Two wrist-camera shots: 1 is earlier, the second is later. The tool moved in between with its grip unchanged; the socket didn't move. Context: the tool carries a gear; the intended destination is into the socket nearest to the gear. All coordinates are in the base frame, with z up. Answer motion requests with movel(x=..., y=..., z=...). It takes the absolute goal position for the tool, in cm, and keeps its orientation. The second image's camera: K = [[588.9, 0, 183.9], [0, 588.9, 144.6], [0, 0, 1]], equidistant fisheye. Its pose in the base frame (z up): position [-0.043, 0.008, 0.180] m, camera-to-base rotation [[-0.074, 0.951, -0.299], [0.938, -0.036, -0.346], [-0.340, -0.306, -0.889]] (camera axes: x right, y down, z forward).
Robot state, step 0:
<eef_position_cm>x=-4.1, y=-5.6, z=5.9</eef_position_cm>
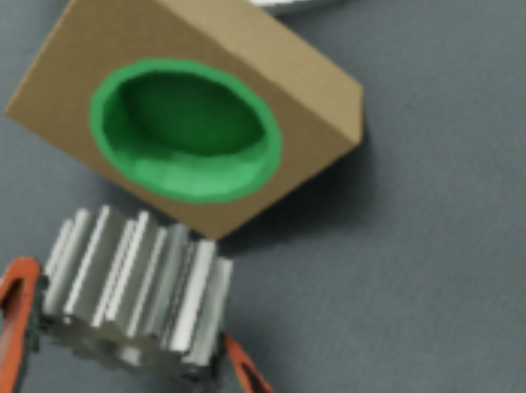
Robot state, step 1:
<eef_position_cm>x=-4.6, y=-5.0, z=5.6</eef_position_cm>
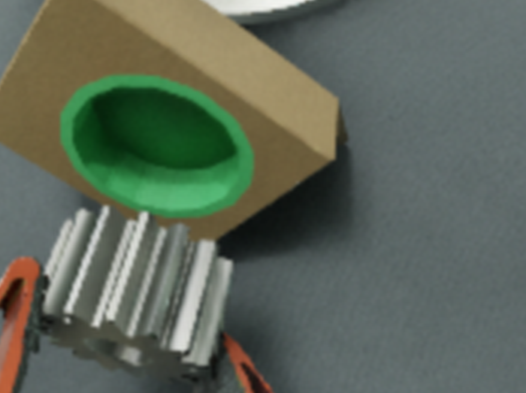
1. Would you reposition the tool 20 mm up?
movel(x=-4.6, y=-5.0, z=7.6)
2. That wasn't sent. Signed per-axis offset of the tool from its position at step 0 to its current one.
x=-0.5, y=0.6, z=-0.3
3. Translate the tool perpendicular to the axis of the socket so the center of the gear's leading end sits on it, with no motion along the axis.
movel(x=-5.1, y=-5.2, z=6.6)
